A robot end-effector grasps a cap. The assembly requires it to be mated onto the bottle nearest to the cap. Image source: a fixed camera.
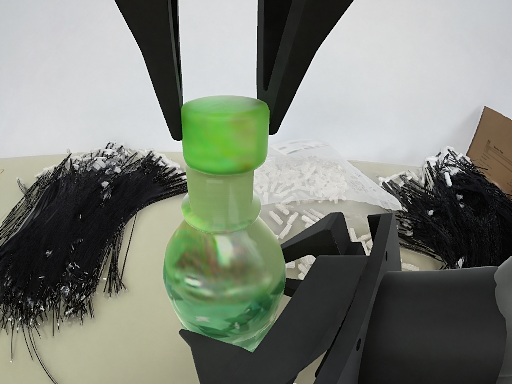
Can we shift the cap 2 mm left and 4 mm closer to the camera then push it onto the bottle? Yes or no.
Yes. It's already straight, so go ahead.
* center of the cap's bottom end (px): [225, 154]
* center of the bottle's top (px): [219, 164]
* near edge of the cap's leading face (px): [225, 176]
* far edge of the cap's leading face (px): [225, 138]
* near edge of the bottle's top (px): [219, 183]
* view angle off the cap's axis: 63.8°
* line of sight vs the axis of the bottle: 61.4°
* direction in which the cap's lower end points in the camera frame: [-0.05, 0.82, 0.57]
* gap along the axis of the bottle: 2 mm
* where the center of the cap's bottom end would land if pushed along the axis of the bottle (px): [225, 159]
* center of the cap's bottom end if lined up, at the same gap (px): [219, 159]
